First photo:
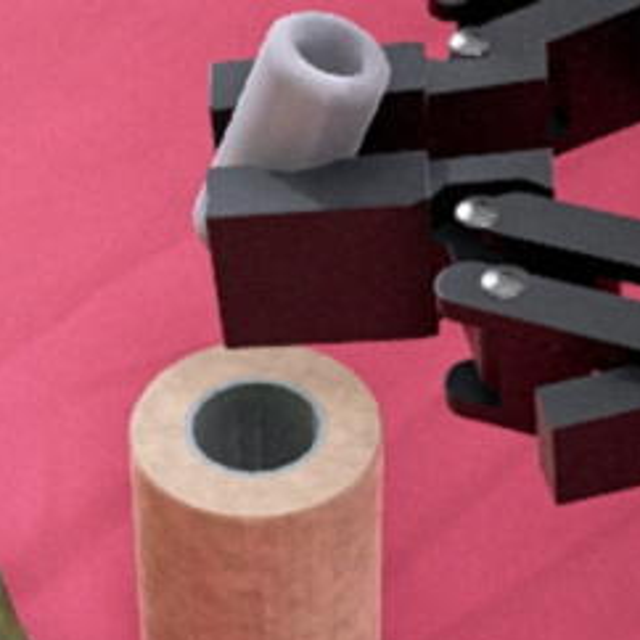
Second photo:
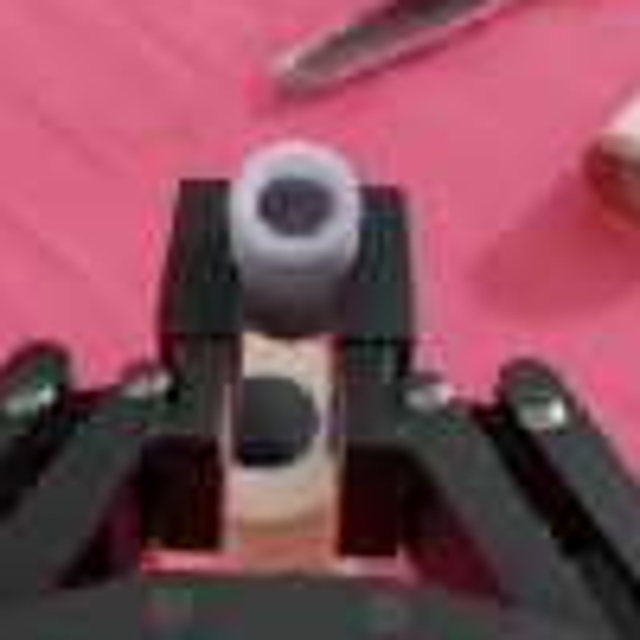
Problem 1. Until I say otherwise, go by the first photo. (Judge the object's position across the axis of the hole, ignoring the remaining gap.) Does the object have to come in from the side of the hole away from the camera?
Yes
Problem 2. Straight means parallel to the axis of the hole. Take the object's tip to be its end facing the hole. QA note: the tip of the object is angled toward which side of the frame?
Left
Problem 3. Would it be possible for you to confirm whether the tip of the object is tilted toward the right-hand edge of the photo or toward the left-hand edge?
It is tilted toward the left-hand edge.
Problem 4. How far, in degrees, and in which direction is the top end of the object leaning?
19° to the right
